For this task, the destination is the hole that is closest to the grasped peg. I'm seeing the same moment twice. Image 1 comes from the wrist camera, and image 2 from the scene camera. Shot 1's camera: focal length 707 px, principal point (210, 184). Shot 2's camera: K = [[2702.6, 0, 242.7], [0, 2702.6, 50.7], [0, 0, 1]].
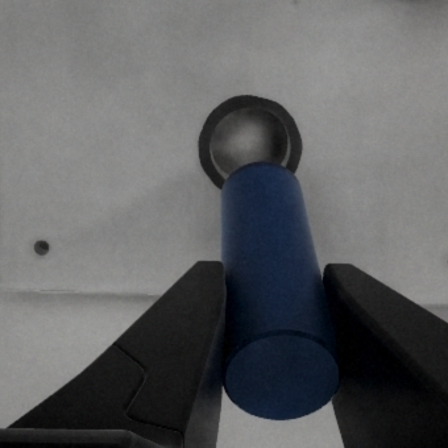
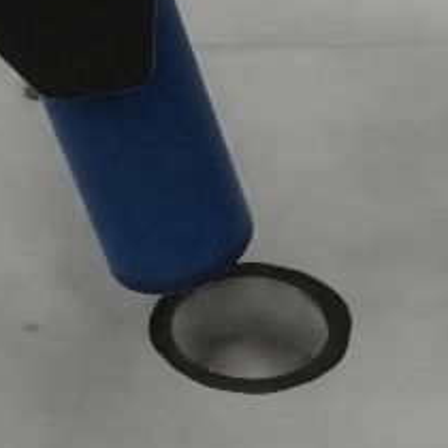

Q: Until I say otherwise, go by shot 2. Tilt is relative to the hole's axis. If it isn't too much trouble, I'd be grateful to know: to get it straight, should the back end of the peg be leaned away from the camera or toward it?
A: Away
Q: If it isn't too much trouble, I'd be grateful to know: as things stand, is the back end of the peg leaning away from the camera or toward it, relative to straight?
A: Toward
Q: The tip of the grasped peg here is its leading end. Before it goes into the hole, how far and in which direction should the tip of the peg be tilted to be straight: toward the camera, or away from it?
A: 2° toward the camera
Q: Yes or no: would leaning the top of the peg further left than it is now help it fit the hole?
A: no
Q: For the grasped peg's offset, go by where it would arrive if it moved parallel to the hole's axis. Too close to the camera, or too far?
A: Too close.
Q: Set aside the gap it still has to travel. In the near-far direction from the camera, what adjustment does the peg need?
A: Move it farther from the camera.
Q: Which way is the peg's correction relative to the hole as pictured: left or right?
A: Right
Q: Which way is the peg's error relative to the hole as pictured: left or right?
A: Left
